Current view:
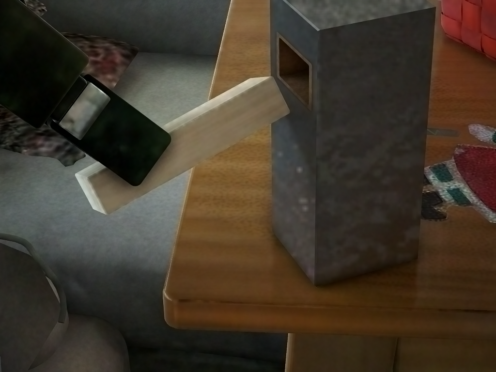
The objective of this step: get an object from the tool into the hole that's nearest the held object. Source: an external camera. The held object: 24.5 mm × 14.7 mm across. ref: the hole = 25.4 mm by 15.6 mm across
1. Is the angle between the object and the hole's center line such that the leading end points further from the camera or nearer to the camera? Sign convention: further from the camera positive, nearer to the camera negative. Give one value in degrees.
-2

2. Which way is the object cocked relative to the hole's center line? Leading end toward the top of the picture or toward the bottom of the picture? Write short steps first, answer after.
Leading end at (270, 94)
50 mm back along its center line: (151, 160)
If it were straight, that would be at (139, 122)
The difference has a component of 39.4 px toward the bottom of the picture
At about 2.86 px/mm, that's 39.4 / 2.86 = 13.8 mm
Its rear end leans asin(13.8 / 50) = 16° that way, so its leading end points toward the top of the picture
Answer: Up

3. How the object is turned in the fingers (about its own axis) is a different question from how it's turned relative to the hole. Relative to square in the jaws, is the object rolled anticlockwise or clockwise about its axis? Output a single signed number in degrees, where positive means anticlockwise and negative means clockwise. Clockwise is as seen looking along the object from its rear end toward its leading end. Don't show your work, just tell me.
8

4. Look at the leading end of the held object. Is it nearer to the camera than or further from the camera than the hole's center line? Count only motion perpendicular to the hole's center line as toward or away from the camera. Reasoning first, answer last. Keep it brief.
Leading end at (270, 94), hole at (293, 70)
Gap along the axis ≈ 7.4 mm
Pushed straight in, it lands at (289, 90)
Its miss has a component of 8.4 px further from the camera
Scale that way ≈ 1.03 px/mm
Offset = 8.4 / 1.03 = 8.2 mm
Answer: Further

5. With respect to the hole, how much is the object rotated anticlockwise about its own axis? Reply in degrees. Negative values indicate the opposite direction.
27

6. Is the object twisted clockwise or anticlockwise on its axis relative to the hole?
Anticlockwise

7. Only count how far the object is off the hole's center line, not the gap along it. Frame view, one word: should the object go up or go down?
up

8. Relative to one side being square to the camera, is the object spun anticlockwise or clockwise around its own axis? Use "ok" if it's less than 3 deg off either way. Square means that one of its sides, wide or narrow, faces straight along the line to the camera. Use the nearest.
Clockwise

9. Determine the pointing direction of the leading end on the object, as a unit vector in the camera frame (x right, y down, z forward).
[0.84, -0.48, 0.25]

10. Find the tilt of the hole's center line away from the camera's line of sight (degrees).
68 deg

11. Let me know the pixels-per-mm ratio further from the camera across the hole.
1.0
